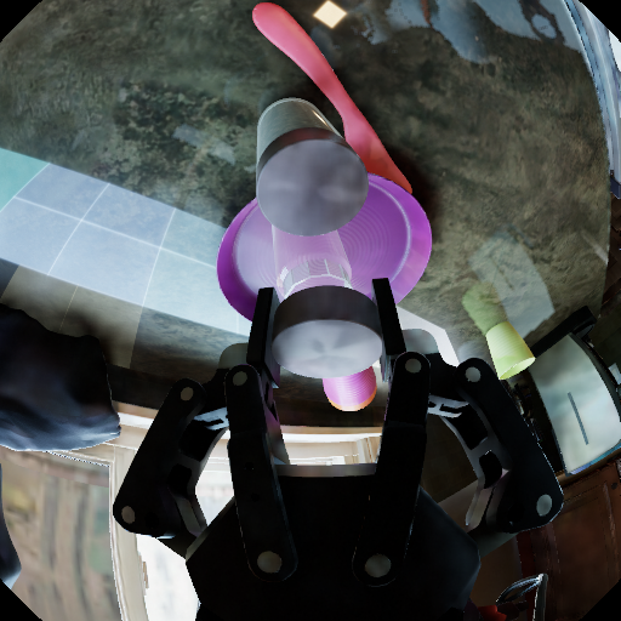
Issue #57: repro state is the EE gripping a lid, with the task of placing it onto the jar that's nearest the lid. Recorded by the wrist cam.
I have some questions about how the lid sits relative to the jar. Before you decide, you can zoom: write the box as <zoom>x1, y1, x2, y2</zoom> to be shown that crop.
<zoom>210, 160, 440, 390</zoom>
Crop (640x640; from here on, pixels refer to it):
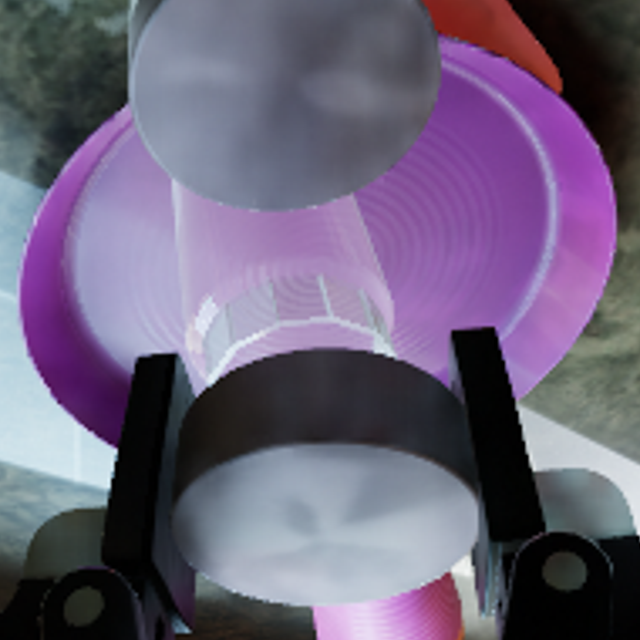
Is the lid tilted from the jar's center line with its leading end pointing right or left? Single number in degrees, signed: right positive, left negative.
8
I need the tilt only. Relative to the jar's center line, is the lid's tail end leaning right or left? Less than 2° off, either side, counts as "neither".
Left
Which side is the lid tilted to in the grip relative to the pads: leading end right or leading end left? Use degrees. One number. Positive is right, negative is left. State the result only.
0
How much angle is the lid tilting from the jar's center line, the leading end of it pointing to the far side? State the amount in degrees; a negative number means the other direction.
4
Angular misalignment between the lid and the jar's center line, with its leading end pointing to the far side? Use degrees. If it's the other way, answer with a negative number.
4
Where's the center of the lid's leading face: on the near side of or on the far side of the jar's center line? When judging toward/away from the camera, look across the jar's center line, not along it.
Near side
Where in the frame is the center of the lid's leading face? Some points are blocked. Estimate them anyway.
[324, 450]
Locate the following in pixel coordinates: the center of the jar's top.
[303, 385]
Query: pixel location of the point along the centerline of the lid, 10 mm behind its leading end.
[326, 507]
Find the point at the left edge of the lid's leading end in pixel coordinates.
[183, 464]
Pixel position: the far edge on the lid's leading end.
[339, 527]
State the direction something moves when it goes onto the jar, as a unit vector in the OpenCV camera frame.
[-0.15, -0.79, 0.60]
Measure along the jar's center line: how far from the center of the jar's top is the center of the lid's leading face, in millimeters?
29.4 mm
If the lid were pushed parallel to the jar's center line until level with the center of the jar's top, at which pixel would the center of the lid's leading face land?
[292, 309]
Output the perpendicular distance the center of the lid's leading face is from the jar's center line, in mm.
20.6
